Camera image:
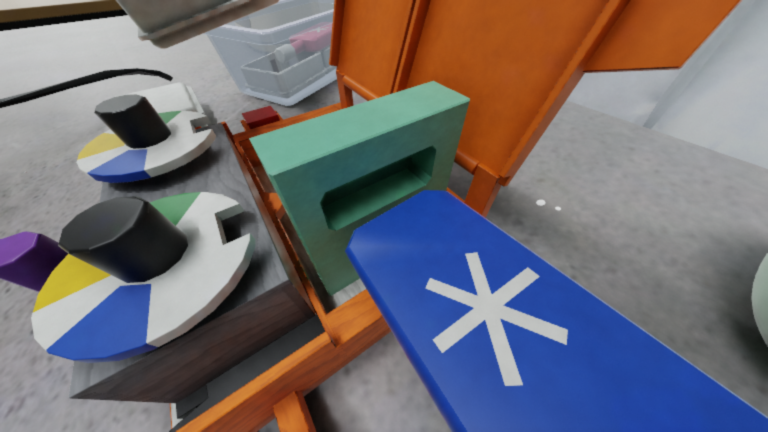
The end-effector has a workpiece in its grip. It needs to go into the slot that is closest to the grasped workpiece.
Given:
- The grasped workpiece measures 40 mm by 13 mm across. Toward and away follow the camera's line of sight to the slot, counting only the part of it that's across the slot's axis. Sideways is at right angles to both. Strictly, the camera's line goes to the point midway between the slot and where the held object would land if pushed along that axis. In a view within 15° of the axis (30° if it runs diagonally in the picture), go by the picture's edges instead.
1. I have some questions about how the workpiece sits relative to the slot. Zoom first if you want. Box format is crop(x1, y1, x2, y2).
crop(250, 60, 620, 430)
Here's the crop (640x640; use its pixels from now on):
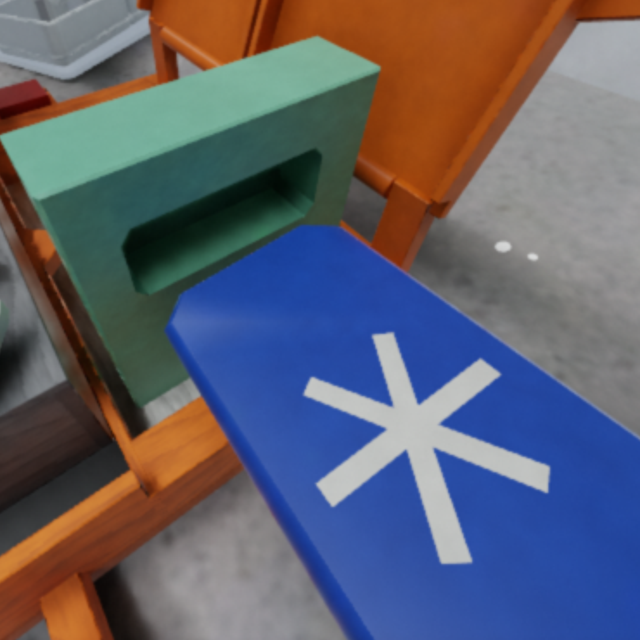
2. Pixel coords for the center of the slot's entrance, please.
(232, 221)
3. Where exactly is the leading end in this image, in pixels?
(245, 274)
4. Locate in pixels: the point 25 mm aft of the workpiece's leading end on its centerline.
(325, 359)
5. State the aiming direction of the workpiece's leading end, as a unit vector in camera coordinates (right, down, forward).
[-0.50, -0.55, 0.67]
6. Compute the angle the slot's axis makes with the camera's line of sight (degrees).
53
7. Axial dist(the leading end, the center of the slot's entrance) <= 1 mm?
No
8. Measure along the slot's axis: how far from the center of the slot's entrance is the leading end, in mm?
8 mm
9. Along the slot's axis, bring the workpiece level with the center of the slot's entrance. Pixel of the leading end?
(225, 251)
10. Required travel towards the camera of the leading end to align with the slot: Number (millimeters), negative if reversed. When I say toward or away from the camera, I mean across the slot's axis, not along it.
6
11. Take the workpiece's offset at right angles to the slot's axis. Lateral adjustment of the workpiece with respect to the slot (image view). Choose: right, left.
Right
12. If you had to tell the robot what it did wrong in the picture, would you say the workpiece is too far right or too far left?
I'd say it's too far left.
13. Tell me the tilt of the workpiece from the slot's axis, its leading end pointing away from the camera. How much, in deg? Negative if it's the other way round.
9
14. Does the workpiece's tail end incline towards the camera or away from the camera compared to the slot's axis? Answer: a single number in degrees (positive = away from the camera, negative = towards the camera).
-9
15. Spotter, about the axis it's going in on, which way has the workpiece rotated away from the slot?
Counterclockwise
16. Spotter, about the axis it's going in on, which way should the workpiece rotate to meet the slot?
Clockwise
